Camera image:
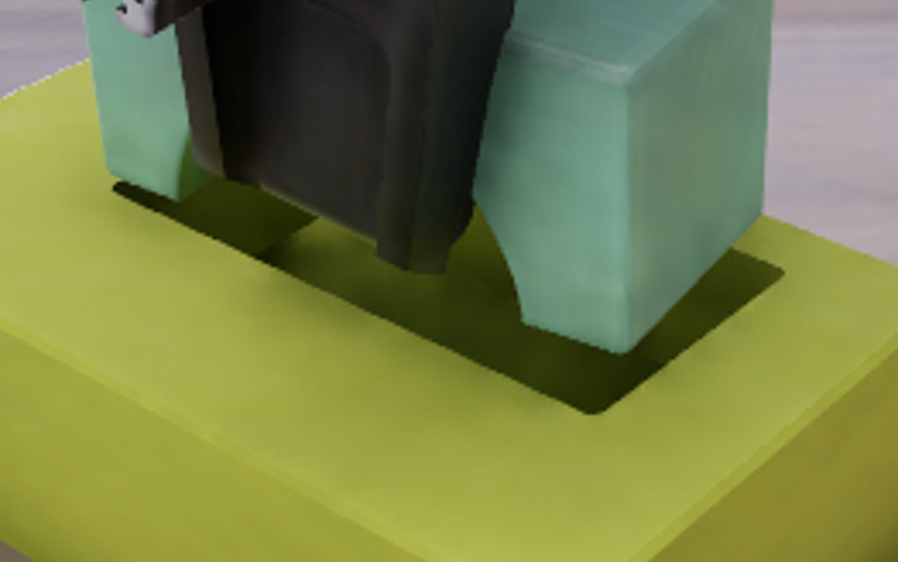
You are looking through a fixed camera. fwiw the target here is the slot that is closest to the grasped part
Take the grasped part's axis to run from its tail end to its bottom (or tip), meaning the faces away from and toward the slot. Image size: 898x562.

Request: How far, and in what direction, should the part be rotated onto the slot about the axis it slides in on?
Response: 8 degrees clockwise
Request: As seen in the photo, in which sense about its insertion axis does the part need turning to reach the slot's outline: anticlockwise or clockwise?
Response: clockwise
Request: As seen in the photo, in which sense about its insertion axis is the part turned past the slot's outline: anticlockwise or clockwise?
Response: anticlockwise
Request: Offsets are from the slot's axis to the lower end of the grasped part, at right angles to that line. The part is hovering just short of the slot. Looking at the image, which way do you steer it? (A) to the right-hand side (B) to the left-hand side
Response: A
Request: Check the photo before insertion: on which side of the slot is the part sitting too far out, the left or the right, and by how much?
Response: The left, 0.6 mm
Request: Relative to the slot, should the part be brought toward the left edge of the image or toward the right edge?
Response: It should be brought toward the right edge.
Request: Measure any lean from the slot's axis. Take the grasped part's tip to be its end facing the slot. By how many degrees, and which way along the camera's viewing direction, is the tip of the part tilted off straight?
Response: 2° away from the camera
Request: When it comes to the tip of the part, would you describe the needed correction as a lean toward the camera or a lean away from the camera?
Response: Toward
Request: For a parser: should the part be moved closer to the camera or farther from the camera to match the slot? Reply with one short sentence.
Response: It should be moved closer to the camera.
